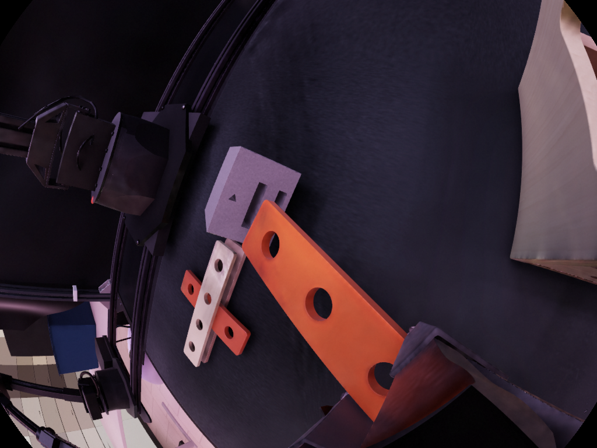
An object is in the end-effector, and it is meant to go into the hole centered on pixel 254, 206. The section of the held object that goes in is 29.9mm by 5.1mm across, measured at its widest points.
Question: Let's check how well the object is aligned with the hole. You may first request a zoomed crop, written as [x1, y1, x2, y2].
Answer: [150, 100, 480, 430]
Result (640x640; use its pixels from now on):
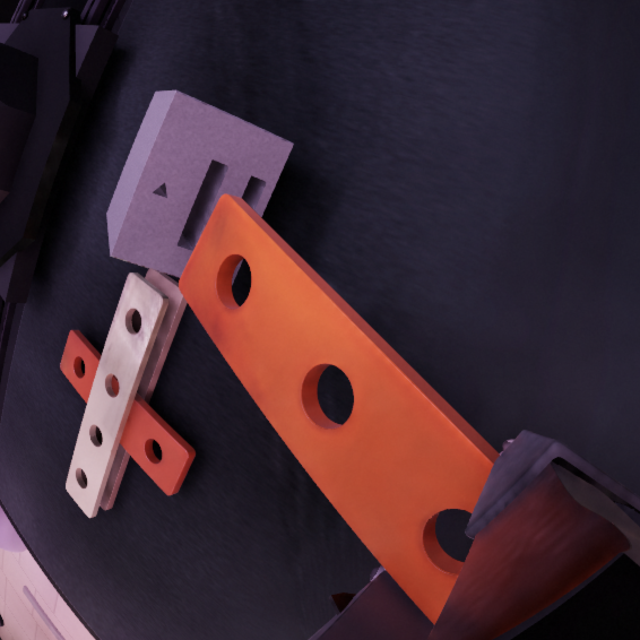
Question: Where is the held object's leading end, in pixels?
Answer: [206, 241]
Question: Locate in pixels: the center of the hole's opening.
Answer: [202, 206]
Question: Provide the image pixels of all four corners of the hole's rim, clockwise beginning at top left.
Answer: [212, 159], [229, 166], [193, 251], [176, 245]
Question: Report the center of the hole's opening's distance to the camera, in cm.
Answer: 15.5 cm
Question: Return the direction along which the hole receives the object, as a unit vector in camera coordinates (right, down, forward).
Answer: [-0.38, -0.30, 0.87]
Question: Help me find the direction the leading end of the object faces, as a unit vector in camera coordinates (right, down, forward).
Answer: [-0.55, -0.55, 0.63]
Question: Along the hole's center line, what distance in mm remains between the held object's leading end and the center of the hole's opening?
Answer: 34.3 mm
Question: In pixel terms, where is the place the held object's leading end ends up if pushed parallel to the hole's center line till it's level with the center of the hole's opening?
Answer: [182, 210]
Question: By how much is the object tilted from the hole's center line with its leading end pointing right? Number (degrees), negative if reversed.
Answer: -12
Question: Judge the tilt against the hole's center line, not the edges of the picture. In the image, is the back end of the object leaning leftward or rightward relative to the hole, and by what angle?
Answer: Rightward, 12°
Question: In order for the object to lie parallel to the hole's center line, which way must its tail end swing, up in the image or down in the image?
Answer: up
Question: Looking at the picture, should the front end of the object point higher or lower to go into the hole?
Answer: lower
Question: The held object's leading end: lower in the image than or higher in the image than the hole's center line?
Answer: lower
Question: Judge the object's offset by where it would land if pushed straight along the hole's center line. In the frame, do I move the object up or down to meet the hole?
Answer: up
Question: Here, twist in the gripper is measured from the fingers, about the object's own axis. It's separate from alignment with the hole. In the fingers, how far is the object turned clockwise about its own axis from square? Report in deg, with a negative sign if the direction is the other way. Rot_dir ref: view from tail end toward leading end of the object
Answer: -1
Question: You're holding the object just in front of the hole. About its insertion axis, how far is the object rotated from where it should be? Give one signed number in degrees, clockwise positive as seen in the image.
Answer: -2°
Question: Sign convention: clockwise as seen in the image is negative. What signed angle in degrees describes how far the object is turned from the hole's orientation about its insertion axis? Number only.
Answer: 2
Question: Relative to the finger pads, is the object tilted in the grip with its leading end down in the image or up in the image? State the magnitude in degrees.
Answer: up, 3°
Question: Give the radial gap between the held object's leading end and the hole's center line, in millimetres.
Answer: 6.7 mm
